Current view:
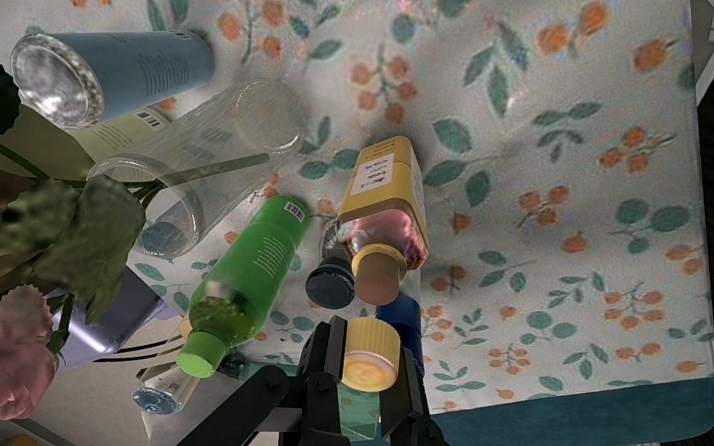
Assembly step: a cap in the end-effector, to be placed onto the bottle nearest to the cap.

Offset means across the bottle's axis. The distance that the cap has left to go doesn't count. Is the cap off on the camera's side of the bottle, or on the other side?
the other side
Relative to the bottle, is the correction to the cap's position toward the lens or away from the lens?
Toward the lens
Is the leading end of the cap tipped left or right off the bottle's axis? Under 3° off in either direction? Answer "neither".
neither
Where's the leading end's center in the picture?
x=369, y=338
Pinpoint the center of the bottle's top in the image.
x=376, y=289
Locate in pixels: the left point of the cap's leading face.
x=339, y=332
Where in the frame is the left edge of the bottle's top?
x=353, y=286
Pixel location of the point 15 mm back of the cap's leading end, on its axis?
x=365, y=364
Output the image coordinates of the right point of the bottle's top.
x=399, y=292
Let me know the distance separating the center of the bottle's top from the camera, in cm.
19.3 cm
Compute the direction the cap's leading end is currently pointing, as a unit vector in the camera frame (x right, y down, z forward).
[0.16, -0.53, 0.83]
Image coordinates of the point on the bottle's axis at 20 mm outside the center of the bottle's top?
x=373, y=315
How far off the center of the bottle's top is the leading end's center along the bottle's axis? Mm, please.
32 mm
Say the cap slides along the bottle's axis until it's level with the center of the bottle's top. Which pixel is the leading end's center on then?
x=375, y=293
